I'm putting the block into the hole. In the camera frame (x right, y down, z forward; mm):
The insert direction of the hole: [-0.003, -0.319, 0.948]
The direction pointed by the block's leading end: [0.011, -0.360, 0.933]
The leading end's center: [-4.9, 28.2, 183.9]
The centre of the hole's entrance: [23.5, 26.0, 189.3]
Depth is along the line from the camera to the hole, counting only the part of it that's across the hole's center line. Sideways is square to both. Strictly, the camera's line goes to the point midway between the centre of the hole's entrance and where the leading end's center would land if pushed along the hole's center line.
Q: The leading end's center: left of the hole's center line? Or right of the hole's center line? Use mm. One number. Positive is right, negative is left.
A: -28.2
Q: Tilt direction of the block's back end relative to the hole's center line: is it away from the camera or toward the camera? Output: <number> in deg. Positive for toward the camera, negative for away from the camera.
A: -2
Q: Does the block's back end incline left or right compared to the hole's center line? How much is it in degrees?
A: Left, 1°
